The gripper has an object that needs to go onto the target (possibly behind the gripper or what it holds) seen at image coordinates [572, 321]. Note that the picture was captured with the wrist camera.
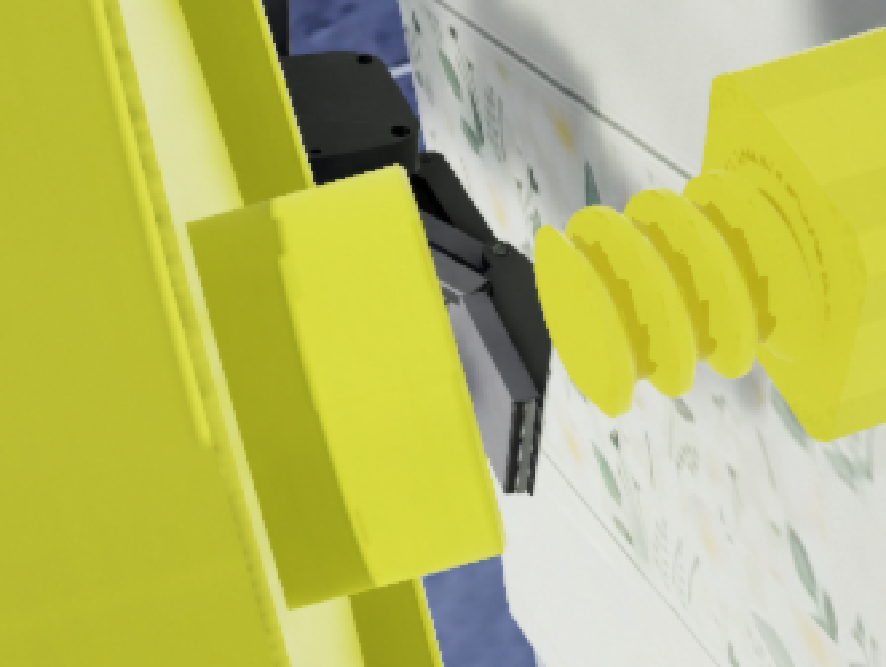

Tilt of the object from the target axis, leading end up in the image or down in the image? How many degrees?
down, 2.2°
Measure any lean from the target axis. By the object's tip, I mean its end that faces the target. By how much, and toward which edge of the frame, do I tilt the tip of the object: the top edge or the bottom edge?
2.2° toward the top edge
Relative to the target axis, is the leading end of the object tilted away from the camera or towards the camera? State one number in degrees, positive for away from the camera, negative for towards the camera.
-11.7
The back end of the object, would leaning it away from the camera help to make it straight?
No
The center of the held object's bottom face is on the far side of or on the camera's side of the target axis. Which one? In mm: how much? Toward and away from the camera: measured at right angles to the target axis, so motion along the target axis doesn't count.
camera's side, 0.1 mm
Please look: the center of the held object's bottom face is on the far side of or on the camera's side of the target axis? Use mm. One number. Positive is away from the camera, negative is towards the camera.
-0.1
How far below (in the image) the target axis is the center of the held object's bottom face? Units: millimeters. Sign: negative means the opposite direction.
-0.1
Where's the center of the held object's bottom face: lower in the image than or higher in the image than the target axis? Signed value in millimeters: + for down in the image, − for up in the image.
-0.1
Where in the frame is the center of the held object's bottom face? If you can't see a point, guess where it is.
[455, 356]
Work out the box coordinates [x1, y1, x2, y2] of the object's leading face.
[402, 164, 509, 550]
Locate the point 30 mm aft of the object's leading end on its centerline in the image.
[175, 432]
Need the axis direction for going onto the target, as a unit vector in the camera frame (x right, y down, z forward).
[0.94, -0.28, 0.17]
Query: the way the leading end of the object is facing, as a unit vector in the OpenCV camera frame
[0.96, -0.26, -0.04]
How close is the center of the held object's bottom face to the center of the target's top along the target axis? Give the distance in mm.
13.1 mm
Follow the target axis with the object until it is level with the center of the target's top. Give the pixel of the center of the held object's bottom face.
[572, 319]
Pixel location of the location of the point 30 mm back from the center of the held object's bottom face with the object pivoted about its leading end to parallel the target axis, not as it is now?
[175, 443]
